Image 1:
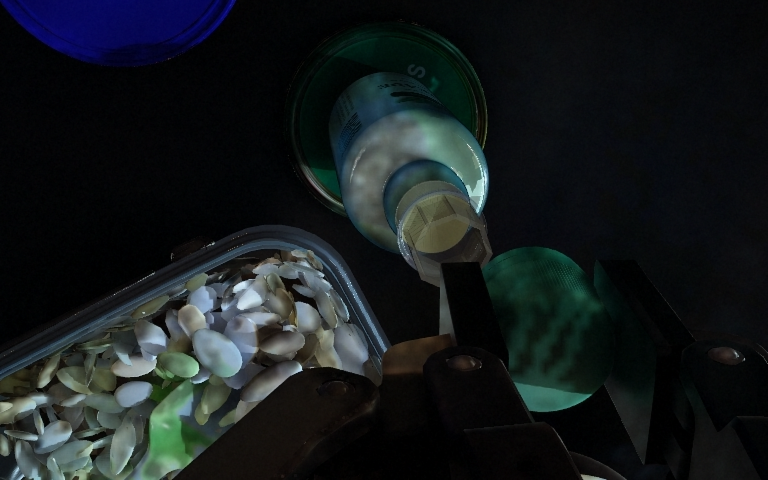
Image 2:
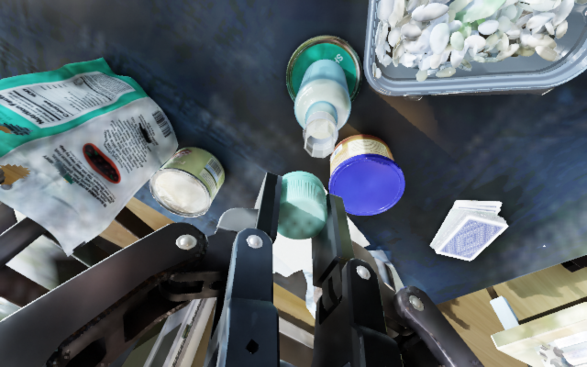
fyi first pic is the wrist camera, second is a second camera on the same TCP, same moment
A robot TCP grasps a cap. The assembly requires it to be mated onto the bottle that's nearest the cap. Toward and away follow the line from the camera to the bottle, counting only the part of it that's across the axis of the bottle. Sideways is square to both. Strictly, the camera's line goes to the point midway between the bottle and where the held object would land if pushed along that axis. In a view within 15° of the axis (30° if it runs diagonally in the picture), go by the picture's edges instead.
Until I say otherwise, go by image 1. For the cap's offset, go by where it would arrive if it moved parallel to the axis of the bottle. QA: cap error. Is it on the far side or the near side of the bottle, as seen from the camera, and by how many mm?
Near side, 1.6 mm

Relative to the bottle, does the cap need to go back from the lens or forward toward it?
Back from the lens, 1.6 mm.

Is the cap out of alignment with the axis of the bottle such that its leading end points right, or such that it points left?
right

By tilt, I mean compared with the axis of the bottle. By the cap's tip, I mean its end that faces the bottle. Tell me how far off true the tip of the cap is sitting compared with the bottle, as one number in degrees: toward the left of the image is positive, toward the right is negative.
-5°
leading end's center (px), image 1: (528, 303)
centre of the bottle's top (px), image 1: (452, 252)
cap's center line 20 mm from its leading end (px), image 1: (548, 351)
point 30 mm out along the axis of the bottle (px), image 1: (476, 298)
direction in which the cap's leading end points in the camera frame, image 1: [-0.03, -0.36, 0.93]
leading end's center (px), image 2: (299, 192)
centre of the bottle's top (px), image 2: (319, 144)
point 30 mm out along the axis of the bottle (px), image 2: (317, 169)
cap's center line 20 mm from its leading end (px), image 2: (298, 219)
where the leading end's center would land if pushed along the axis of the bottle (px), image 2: (306, 147)
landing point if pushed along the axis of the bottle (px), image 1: (479, 230)

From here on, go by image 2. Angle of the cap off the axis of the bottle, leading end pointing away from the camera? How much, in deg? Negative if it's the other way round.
1

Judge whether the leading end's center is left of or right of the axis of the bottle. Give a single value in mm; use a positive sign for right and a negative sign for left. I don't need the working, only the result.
-8.2
